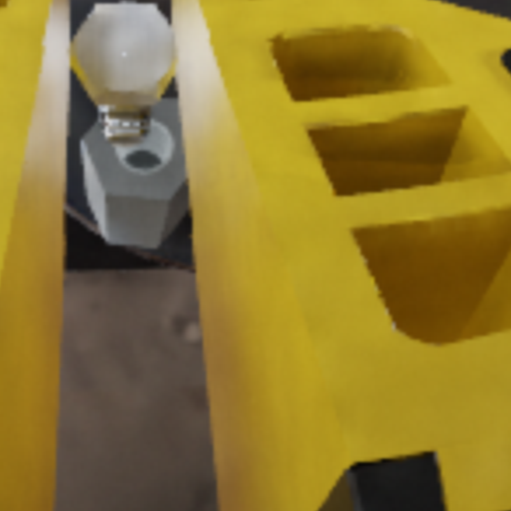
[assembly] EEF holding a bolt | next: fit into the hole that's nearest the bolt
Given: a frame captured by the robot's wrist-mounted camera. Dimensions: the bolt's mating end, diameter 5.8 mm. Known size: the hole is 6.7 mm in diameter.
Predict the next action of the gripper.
Swing the bolt's rear end 3° down in the image, pivoting on its leading end. Shift the bolt 2.8 mm right and 2.2 mm up in the image. Then slide it straight in.
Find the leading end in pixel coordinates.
(125,126)
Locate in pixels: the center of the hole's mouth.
(144,146)
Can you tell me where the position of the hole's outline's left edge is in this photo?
(119,147)
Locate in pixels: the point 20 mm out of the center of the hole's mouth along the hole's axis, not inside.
(149,102)
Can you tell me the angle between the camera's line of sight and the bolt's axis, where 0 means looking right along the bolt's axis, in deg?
19°
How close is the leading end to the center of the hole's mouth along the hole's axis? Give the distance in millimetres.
17.4 mm
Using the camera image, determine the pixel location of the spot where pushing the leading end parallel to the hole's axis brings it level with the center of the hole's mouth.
(123,162)
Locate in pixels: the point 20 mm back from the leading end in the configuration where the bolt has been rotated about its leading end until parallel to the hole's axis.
(127,71)
